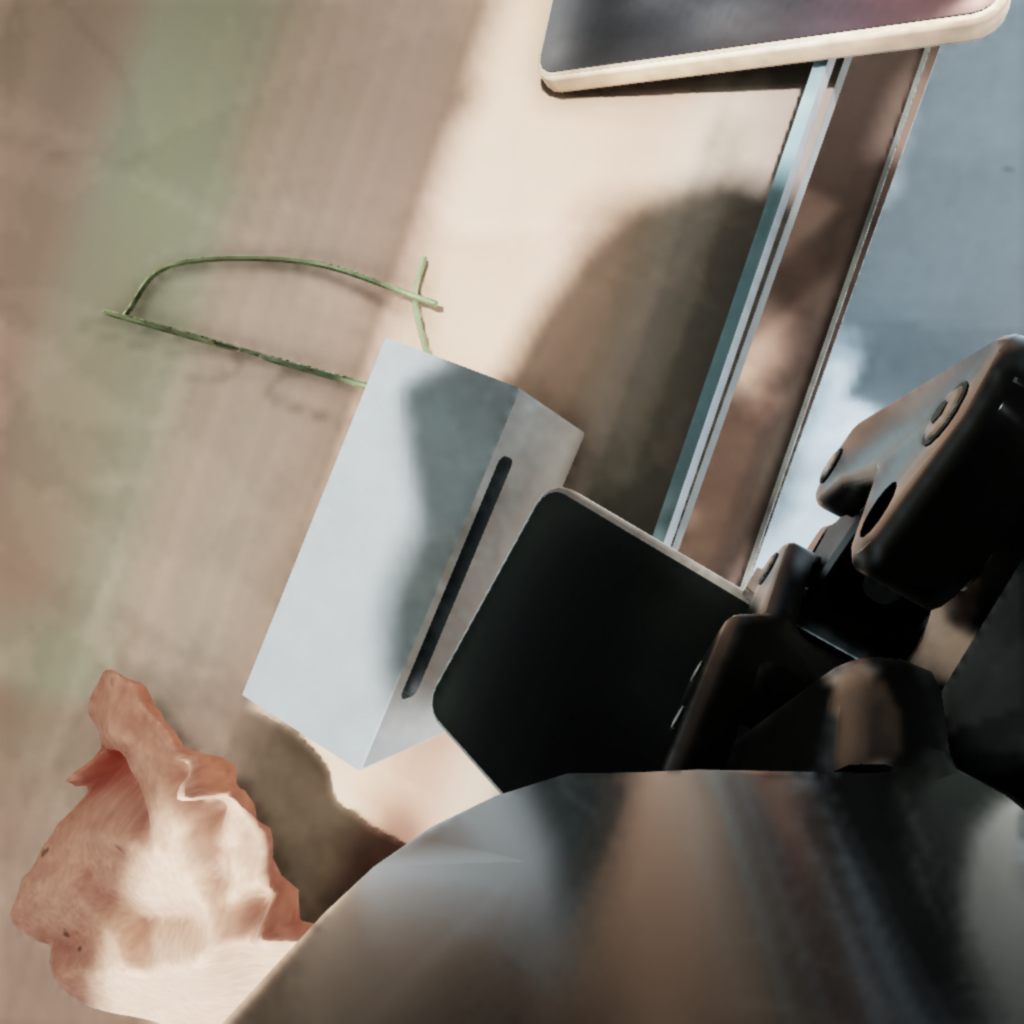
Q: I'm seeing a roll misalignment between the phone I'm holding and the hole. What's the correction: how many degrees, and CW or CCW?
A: 2° CCW
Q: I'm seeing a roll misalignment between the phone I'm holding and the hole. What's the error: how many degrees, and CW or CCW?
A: 2° CW
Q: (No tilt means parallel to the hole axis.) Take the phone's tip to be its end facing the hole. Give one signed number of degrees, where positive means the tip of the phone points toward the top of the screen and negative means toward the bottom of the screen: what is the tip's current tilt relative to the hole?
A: 10
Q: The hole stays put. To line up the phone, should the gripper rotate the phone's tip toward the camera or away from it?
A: Rotate the tip 22° toward the camera.
